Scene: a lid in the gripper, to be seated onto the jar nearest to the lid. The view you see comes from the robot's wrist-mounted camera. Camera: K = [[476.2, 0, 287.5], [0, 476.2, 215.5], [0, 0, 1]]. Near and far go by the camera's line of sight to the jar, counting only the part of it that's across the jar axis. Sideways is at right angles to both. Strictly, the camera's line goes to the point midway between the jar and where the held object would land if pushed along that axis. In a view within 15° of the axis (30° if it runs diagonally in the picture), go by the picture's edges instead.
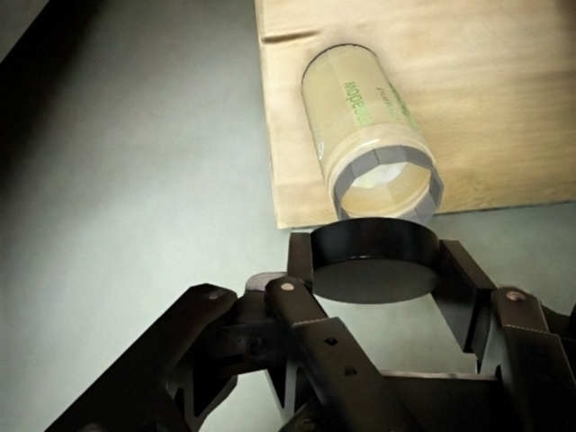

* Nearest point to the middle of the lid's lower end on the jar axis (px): [404, 240]
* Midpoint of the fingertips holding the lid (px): [369, 258]
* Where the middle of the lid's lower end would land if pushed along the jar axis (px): [357, 209]
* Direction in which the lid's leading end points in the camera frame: [0.04, -0.89, 0.46]
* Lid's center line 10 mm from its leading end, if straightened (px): [375, 268]
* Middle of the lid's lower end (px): [369, 247]
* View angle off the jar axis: 44°
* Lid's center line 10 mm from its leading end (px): [370, 273]
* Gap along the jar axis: 20.8 mm

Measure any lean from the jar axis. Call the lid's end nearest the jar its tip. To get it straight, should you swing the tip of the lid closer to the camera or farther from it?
farther

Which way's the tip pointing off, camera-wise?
Toward the camera.

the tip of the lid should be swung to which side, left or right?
left
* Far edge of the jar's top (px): [400, 237]
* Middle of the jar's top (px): [390, 202]
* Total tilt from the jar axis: 21°
